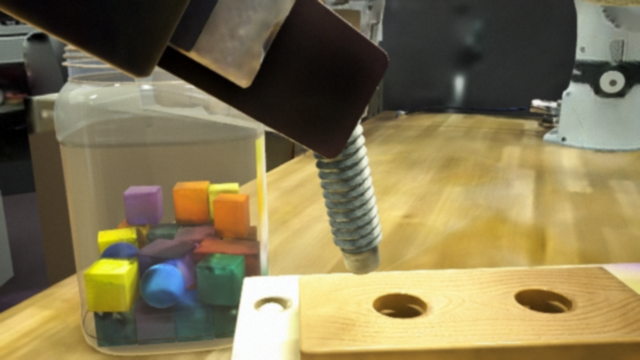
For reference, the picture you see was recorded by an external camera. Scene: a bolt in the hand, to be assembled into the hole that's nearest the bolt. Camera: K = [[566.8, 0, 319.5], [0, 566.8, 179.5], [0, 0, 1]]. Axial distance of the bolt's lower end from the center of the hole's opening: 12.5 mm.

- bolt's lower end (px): x=363, y=265
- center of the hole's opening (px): x=399, y=304
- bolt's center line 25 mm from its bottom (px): x=344, y=171
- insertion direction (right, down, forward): [0.01, 0.97, 0.26]
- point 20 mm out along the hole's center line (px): x=401, y=228
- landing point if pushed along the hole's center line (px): x=363, y=313
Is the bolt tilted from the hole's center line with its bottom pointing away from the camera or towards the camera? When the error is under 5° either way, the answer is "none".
away
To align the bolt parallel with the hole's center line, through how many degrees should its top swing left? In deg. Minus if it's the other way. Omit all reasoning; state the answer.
-10
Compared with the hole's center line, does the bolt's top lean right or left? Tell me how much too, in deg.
left, 10°
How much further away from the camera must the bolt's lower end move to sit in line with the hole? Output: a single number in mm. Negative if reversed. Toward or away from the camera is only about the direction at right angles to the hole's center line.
+5.2
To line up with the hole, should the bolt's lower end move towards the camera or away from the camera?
away
